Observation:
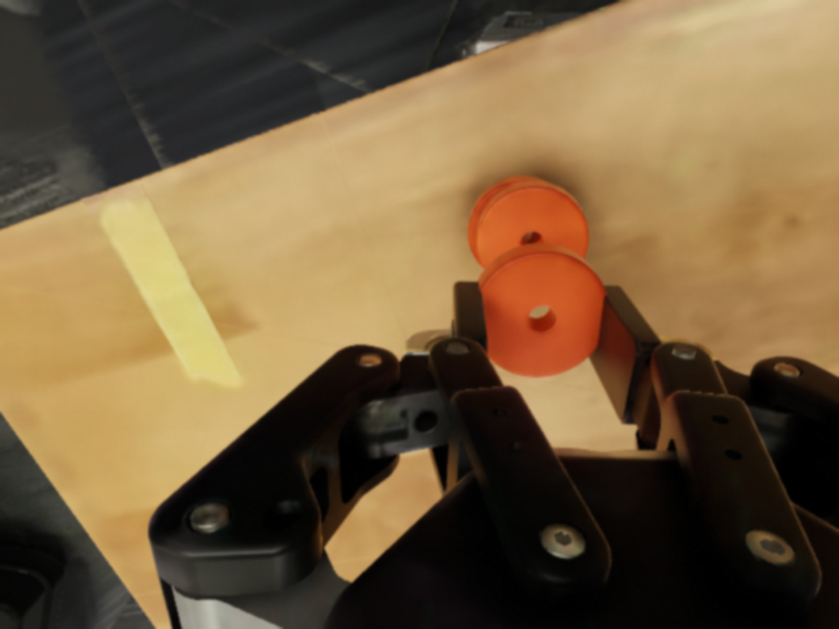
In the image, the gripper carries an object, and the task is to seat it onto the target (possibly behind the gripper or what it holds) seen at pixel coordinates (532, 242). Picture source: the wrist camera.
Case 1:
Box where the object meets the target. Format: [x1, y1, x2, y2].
[390, 80, 680, 370]
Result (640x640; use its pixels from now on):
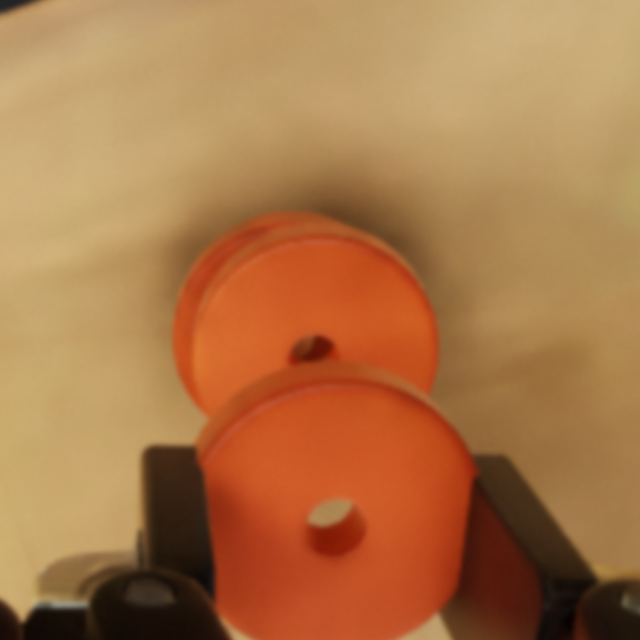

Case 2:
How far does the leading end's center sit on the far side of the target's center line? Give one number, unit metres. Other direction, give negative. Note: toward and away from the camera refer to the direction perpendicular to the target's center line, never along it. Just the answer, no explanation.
0.007

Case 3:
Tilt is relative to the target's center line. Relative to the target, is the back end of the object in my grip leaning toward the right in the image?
Yes

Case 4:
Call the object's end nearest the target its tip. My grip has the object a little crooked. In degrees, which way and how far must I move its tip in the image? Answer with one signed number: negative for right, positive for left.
-6°
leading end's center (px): [320, 496]
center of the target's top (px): [314, 358]
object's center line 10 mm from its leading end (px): [333, 525]
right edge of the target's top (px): [440, 336]
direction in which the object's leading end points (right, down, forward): [0.03, -0.37, 0.93]
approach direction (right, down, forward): [0.12, -0.42, 0.90]
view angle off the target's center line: 18 deg
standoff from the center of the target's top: 0.034 m
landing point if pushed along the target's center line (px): [308, 405]
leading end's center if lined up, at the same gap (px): [328, 442]
